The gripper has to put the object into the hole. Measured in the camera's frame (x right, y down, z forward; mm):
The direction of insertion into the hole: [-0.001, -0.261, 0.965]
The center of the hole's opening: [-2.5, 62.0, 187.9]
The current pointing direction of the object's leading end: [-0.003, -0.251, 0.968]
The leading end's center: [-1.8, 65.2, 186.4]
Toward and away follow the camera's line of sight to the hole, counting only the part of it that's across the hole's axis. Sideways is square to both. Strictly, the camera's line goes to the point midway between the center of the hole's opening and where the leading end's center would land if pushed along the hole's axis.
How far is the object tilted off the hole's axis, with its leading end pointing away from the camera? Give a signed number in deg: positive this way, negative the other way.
1
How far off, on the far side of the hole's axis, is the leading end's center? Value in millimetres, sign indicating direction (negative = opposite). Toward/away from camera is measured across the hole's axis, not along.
2.7
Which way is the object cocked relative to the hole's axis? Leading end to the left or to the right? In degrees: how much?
0°
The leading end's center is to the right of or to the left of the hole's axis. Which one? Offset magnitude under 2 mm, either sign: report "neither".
neither
